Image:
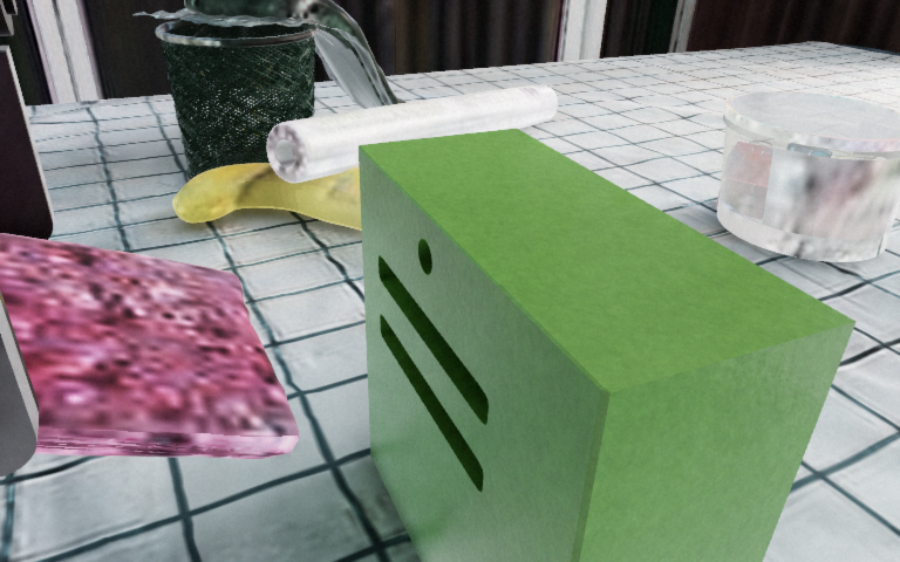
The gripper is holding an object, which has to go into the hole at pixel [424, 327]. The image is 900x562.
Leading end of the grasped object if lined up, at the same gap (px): (263, 363)

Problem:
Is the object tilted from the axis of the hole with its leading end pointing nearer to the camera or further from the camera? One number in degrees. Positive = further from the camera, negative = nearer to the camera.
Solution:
14

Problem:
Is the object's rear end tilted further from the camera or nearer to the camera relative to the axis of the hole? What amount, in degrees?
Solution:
Nearer, 14 degrees
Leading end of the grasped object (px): (263, 348)
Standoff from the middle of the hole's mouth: 36 mm

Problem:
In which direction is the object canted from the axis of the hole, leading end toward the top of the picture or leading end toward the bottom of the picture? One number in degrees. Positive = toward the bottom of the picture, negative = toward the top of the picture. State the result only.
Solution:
18

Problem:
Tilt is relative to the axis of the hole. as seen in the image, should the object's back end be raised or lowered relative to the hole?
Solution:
it should be lowered.

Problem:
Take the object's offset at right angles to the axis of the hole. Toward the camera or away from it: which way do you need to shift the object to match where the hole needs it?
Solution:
Away

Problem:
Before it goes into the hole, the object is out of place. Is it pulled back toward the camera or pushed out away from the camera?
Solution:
Pulled back
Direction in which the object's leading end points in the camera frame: [0.82, 0.16, 0.54]
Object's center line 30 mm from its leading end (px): (95, 330)
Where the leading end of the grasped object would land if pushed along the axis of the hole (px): (430, 313)
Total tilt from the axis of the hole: 23 degrees
